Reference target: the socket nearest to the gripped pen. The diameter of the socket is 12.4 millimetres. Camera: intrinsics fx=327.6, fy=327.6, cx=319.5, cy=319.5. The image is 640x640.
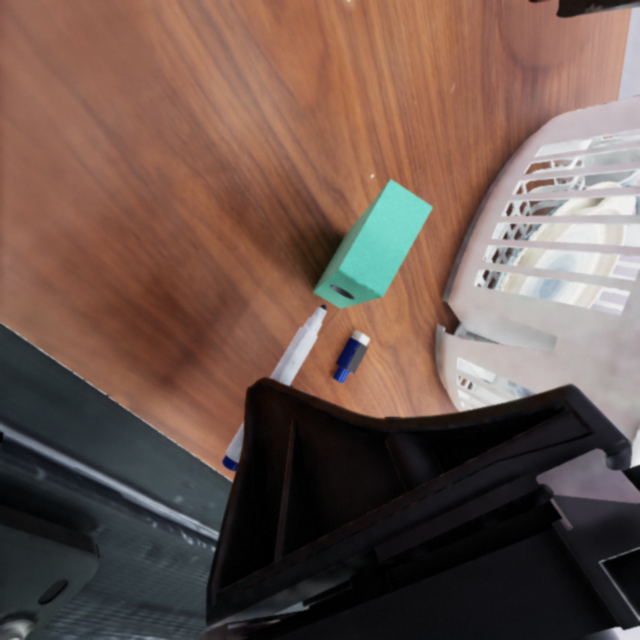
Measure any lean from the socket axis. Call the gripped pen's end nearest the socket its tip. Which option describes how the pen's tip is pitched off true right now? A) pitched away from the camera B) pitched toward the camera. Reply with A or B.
A

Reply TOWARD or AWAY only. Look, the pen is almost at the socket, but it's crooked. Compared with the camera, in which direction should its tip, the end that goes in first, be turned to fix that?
TOWARD

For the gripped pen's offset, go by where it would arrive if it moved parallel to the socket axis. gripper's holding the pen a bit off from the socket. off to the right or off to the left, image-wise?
to the left

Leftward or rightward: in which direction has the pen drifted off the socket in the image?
Leftward

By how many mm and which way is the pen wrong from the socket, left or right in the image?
4 mm left
